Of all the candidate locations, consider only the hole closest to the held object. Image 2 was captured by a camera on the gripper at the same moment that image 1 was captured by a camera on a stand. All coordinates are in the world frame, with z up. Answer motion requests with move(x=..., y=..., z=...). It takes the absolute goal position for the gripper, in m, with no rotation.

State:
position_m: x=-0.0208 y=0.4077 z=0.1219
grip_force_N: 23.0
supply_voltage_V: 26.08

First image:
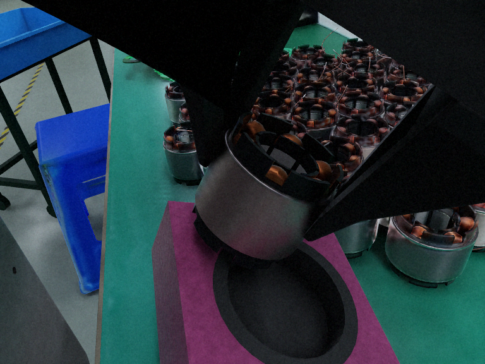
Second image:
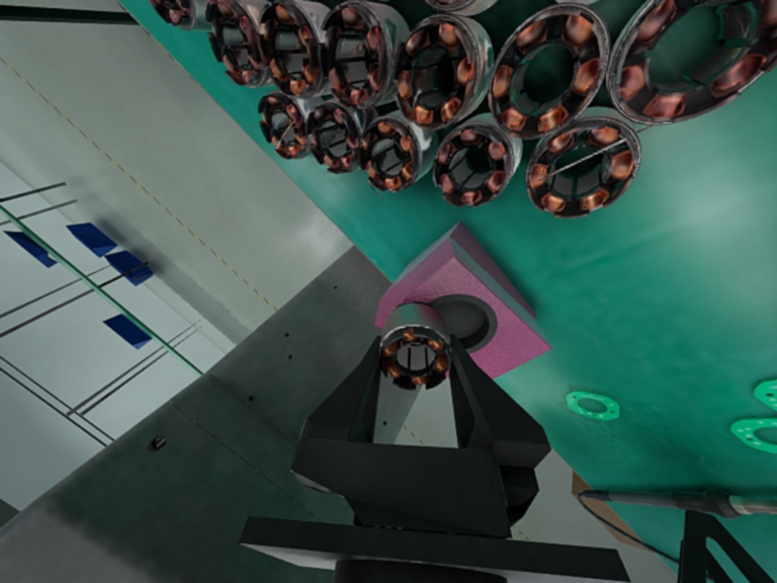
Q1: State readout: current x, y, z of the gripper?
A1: x=-0.0208 y=0.4077 z=0.1219

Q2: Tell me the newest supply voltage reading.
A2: 26.08 V
